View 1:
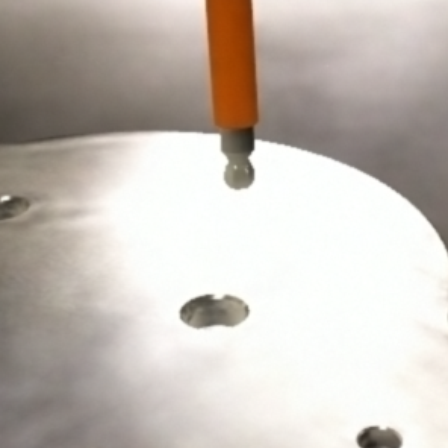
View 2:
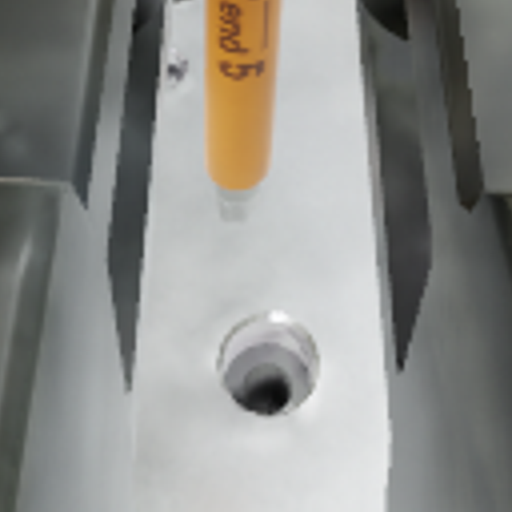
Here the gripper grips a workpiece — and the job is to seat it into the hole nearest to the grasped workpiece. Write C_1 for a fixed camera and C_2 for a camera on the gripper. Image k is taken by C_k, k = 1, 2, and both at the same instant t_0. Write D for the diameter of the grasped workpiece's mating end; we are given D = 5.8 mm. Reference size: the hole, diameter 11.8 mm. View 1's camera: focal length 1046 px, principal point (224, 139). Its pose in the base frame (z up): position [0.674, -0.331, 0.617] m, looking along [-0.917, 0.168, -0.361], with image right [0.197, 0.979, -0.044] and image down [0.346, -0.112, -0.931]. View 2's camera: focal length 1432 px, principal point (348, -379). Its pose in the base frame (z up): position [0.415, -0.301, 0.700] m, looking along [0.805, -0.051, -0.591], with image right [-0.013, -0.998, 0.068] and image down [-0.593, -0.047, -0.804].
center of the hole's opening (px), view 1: (214, 311)
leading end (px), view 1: (240, 186)
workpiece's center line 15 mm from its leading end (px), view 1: (235, 102)
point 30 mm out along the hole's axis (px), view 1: (206, 162)
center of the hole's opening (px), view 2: (268, 363)
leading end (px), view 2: (236, 207)
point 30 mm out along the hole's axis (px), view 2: (277, 231)
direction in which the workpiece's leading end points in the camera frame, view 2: [-0.07, 0.75, 0.66]
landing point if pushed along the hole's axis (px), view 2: (231, 325)
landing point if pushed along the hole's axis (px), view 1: (245, 321)

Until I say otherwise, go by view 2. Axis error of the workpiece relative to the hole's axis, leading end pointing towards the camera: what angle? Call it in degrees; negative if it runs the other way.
-5

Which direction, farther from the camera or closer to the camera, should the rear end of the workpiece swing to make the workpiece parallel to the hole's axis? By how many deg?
5 degrees farther

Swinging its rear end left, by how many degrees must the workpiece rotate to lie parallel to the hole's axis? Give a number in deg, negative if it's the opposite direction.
0

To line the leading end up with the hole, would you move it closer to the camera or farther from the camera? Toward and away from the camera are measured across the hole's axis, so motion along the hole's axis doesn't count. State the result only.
closer

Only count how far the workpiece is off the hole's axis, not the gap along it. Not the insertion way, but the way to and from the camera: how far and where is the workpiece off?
4.7 mm too far from the camera

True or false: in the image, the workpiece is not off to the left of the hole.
False

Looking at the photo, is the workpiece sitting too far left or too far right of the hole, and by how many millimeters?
Too far left, 5.0 mm

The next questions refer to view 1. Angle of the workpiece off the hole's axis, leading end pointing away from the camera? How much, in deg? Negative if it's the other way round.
-5

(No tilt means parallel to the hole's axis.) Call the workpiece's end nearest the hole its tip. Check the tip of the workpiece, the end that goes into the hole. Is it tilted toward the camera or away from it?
Toward the camera
